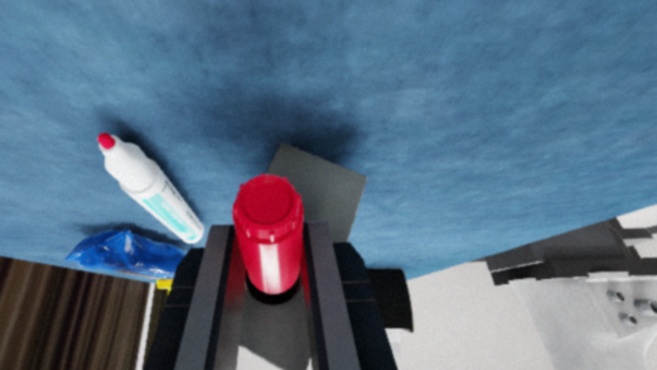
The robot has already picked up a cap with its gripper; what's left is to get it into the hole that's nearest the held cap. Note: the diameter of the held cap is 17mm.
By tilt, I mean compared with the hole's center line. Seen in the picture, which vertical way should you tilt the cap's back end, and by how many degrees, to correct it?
Down, 10°
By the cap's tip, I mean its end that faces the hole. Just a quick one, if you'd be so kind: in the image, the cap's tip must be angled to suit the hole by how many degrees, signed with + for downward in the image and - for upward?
-10°
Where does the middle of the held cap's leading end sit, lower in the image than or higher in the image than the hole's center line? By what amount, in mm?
higher, 0.4 mm
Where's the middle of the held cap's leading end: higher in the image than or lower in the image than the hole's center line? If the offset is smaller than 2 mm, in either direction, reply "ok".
ok
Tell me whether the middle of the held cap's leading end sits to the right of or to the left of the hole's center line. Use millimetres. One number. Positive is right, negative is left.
0.1
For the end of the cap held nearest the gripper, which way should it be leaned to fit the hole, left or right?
right
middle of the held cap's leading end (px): x=273, y=265
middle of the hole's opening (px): x=273, y=268
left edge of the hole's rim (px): x=240, y=268
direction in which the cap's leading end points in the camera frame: [0.04, 0.65, 0.76]
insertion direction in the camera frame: [-0.01, 0.50, 0.86]
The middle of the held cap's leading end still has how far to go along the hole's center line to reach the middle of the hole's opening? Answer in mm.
Hard to tell when looking along the axis: probably 0 to 12 mm. A side view would settle it.
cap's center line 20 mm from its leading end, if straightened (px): x=274, y=255
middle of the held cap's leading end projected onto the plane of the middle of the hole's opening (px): x=273, y=266
